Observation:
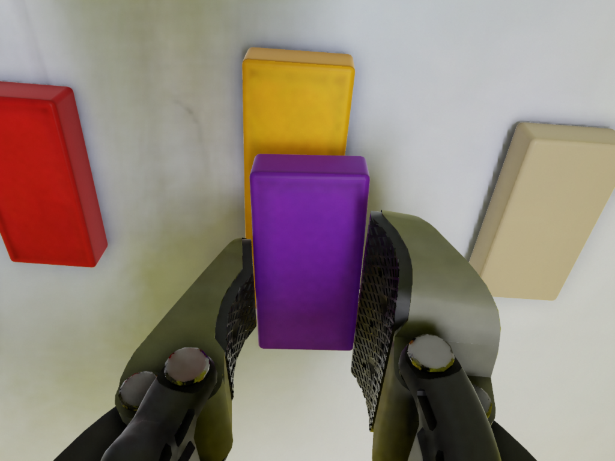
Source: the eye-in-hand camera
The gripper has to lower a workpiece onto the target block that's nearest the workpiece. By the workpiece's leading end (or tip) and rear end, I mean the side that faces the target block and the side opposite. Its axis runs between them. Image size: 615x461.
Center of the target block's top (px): [291, 210]
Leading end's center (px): [308, 247]
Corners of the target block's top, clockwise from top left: [240, 58], [357, 66], [326, 315], [245, 309]
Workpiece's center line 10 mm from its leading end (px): [307, 267]
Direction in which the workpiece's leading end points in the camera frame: [0.02, -0.53, 0.85]
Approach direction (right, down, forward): [0.03, -0.59, 0.81]
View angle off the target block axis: 34°
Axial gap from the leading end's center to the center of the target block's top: 11.5 mm
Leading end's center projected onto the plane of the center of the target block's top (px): [309, 225]
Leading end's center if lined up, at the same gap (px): [289, 232]

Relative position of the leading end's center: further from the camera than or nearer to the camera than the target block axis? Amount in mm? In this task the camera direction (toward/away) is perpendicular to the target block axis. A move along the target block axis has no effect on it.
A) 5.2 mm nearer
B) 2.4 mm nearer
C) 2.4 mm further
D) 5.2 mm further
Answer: D

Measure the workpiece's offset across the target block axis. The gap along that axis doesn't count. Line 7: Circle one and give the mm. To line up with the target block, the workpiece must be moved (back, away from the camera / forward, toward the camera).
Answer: Forward, toward the camera, 5.2 mm

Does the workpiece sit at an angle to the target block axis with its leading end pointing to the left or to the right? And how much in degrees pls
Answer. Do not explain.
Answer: 0°

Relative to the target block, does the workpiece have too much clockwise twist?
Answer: No.

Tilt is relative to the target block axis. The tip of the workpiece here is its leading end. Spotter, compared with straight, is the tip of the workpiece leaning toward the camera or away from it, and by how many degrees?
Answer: Away from the camera, 4°

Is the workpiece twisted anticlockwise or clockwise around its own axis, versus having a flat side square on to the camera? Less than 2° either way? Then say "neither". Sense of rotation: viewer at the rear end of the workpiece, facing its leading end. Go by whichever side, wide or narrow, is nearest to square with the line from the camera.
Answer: neither
